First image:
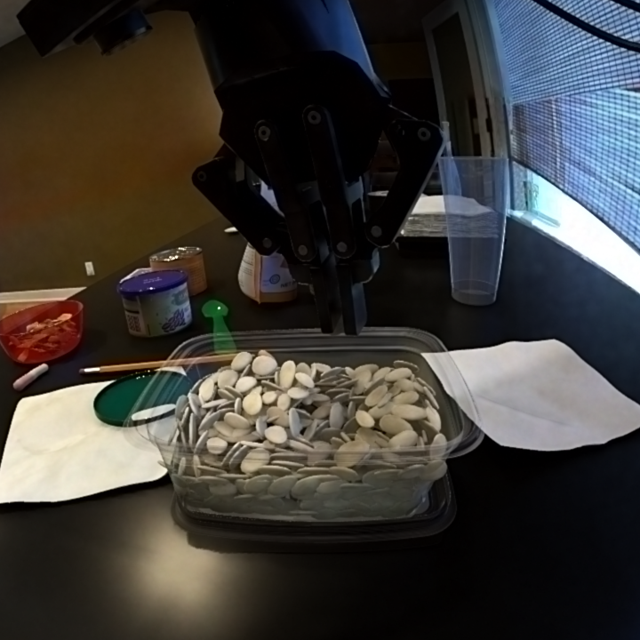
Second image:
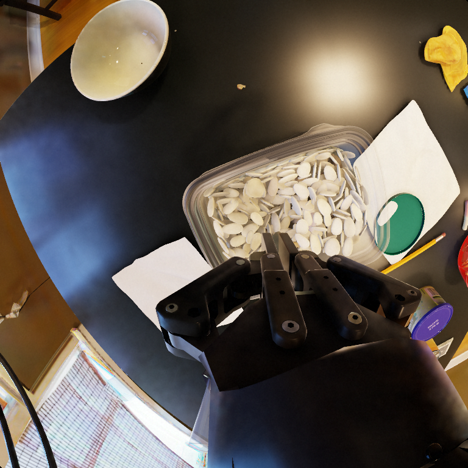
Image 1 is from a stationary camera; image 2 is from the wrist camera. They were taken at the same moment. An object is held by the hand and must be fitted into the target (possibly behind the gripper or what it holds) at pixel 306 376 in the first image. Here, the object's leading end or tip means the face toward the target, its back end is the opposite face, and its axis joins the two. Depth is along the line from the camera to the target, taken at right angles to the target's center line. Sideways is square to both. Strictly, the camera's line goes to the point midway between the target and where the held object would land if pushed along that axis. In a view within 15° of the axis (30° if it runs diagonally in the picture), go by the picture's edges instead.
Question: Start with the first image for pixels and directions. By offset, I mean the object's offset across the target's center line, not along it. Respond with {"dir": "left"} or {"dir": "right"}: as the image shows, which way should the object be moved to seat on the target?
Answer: {"dir": "left"}
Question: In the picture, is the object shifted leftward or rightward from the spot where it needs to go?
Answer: It's shifted rightward.
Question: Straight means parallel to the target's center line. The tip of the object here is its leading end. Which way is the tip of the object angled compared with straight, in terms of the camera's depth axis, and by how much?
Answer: Away from the camera, 7°
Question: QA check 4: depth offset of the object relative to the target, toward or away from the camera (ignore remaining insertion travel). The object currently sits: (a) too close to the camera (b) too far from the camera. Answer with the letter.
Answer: a
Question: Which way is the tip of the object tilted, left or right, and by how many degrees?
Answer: Right, 14 degrees
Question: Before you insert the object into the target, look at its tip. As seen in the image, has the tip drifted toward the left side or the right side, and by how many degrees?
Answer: The right side, 14 degrees
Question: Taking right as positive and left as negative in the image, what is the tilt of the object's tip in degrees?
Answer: 14°
